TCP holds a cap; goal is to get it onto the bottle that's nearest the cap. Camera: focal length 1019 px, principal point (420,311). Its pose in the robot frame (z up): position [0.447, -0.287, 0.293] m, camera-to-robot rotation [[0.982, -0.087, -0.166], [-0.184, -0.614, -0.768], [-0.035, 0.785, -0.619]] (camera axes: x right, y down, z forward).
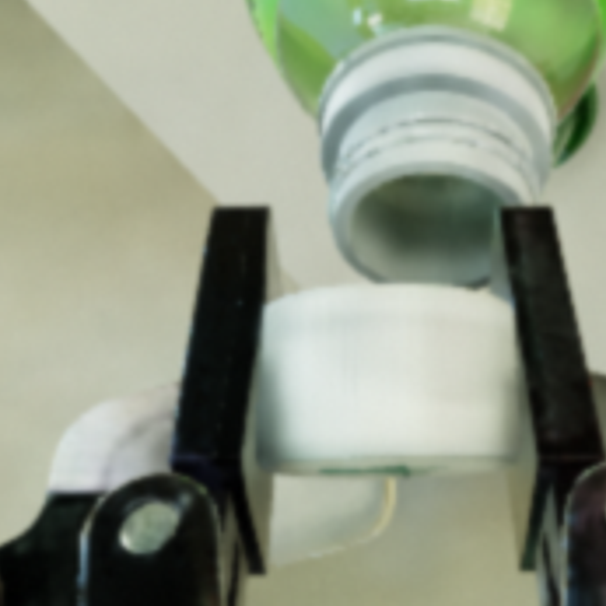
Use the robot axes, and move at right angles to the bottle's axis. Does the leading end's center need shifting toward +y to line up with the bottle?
No
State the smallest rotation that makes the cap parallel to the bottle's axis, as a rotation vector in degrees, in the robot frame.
[-25, 1, 0]
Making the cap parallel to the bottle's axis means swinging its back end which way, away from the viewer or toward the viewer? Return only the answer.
Toward
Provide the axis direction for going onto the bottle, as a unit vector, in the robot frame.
[0.00, 0.00, -1.00]
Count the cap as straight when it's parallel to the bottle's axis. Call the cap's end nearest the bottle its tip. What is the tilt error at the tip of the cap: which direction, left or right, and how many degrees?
Left, 4°
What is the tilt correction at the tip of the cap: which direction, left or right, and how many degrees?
Right, 4°
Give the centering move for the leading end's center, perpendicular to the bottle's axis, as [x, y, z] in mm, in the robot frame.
[3.9, -4.7, 0.0]
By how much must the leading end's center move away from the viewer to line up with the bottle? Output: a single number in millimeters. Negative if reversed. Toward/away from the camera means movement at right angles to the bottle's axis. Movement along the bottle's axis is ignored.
3.7
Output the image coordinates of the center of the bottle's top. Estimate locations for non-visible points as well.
(432,234)
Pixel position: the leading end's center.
(387,314)
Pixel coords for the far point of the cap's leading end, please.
(384,342)
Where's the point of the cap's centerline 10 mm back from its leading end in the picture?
(388,403)
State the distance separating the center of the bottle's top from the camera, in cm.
12.8 cm
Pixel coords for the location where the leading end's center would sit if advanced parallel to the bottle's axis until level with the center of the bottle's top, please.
(394,212)
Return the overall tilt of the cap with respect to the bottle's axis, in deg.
25
